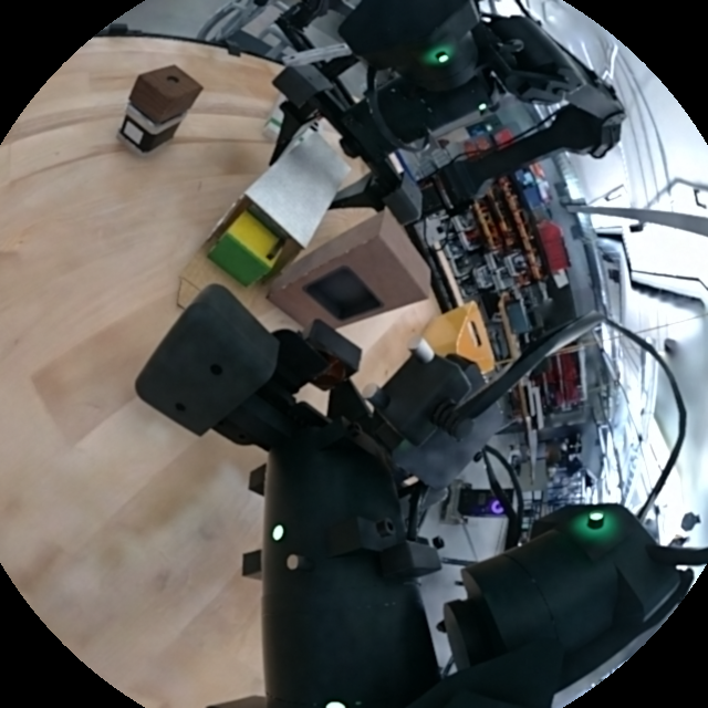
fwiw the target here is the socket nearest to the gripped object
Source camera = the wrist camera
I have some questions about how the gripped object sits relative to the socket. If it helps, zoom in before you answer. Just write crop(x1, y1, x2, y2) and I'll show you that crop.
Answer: crop(260, 250, 430, 420)
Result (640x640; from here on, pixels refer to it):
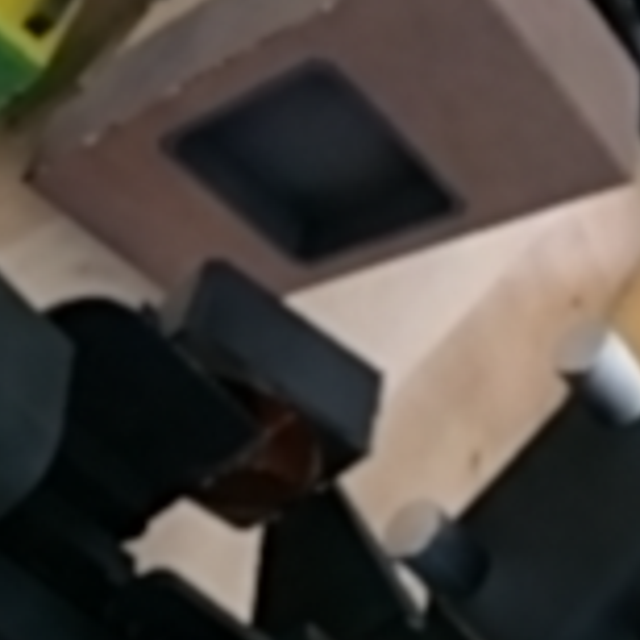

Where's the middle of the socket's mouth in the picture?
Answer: (310, 175)

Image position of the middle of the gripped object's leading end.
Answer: (242, 366)

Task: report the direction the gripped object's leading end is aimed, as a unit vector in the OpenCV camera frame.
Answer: [0.16, -0.73, 0.67]

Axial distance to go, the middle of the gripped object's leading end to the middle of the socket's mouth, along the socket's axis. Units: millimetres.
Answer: 38.1 mm

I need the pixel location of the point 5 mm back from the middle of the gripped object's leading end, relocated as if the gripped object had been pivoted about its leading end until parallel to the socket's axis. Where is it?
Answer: (235, 388)

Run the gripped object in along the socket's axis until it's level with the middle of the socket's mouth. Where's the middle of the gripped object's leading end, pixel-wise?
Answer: (288, 215)

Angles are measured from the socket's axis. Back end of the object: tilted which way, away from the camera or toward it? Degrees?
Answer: Toward the camera, 12°

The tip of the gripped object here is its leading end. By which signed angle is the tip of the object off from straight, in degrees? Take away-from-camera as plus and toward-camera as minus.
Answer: +12°

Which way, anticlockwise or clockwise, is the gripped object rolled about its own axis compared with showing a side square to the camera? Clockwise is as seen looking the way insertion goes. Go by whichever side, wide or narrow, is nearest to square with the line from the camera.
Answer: clockwise

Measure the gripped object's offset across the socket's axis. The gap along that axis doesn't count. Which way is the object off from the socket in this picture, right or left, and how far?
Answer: Left, 2.0 mm

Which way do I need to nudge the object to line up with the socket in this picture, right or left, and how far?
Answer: Right, 2.0 mm

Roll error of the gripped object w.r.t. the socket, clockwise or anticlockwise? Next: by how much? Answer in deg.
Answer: anticlockwise, 13°

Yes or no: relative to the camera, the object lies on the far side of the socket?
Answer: Yes

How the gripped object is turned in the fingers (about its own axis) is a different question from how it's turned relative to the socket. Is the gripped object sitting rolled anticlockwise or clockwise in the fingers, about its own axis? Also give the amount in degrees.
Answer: anticlockwise, 10°
